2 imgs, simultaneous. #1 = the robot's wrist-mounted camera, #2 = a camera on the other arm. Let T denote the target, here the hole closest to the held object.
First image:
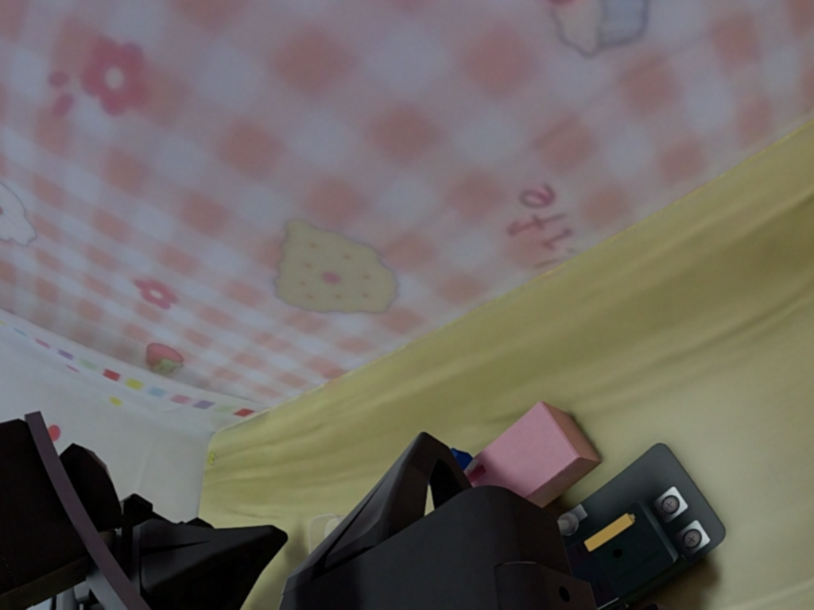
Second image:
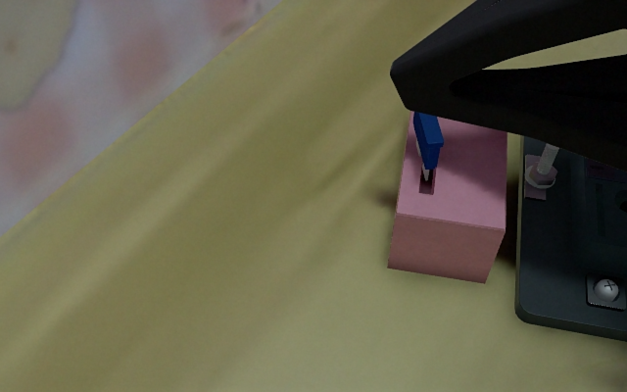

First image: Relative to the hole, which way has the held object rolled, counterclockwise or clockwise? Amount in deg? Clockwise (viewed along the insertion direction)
Counterclockwise, 17°
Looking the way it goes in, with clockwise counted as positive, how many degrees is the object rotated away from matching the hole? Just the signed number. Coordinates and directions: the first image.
-17
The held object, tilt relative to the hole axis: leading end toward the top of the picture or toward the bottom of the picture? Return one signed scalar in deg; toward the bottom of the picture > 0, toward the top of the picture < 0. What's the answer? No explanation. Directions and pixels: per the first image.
+1
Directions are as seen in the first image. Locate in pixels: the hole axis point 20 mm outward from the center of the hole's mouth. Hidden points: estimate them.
(437, 475)
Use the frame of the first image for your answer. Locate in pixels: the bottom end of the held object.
(469, 473)
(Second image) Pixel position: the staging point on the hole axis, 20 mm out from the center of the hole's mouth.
(439, 118)
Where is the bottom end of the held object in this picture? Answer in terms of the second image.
(421, 162)
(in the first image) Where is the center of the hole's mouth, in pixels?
(468, 480)
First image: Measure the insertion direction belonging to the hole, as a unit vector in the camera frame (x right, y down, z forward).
[0.71, 0.40, 0.58]
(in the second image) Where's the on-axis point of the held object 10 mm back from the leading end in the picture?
(425, 138)
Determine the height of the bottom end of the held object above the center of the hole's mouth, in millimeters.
0.1 mm
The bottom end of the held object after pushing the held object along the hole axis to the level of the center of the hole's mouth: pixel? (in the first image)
(469, 473)
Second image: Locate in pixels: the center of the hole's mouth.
(429, 168)
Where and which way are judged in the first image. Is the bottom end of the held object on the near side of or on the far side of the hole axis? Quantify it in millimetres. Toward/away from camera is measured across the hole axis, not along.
0.0 mm
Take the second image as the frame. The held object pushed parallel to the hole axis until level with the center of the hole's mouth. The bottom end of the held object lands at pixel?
(421, 162)
